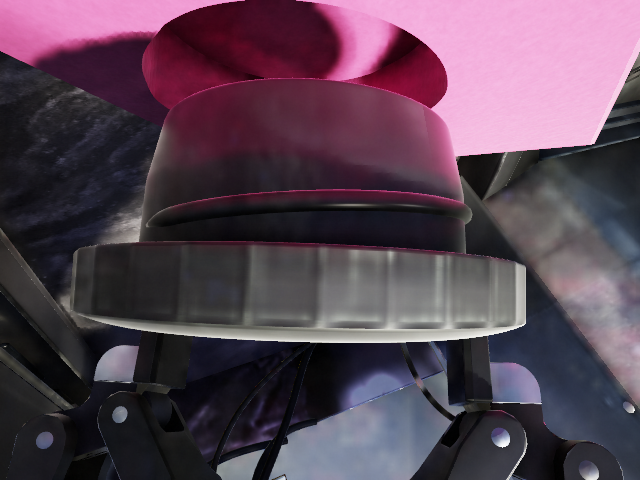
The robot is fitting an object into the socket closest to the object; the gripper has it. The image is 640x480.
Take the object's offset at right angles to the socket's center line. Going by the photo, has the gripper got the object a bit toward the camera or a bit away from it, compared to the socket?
A bit toward the camera, 5.6 mm.

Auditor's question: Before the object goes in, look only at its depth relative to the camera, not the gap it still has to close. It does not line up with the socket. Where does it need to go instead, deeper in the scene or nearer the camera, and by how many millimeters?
Deeper in the scene, 5.6 mm

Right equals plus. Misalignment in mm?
3.9 mm

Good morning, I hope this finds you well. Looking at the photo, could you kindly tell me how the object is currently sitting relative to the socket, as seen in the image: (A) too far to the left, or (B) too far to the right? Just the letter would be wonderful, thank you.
B
